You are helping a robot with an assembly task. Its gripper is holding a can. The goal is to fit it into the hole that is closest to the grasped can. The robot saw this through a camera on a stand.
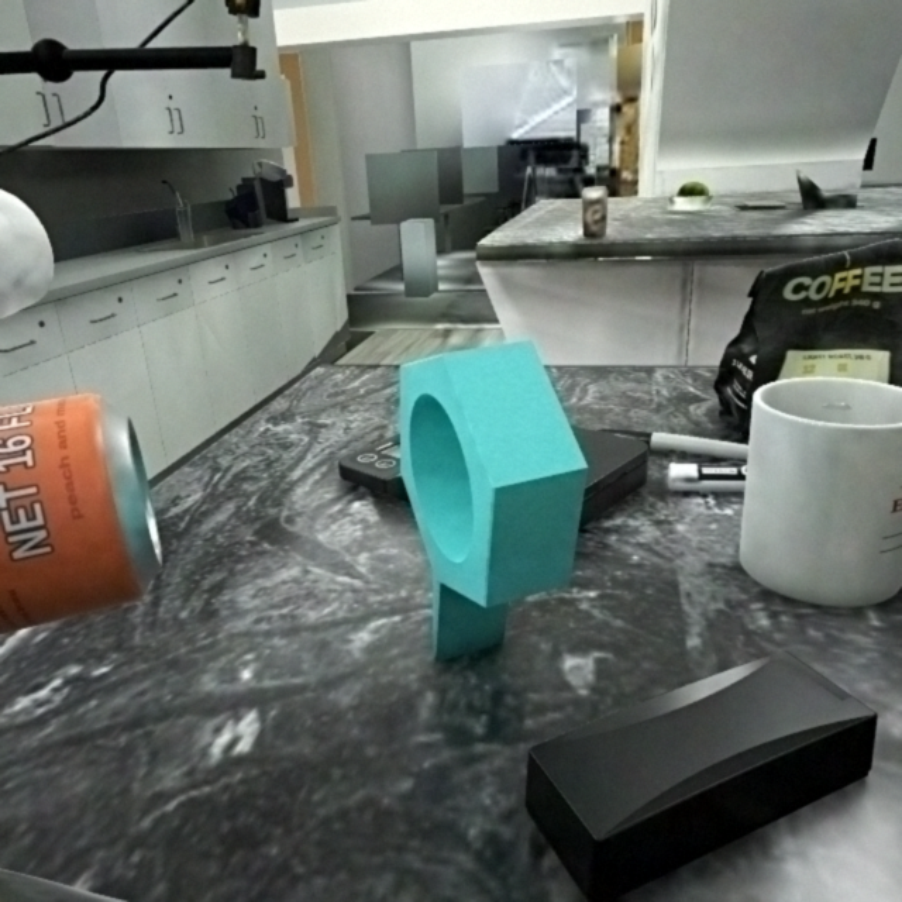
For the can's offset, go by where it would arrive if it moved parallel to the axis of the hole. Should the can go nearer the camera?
No
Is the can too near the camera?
Yes
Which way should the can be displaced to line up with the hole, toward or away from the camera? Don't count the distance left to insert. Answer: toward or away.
away
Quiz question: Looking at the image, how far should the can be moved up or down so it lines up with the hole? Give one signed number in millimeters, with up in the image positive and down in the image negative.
-16.0 mm
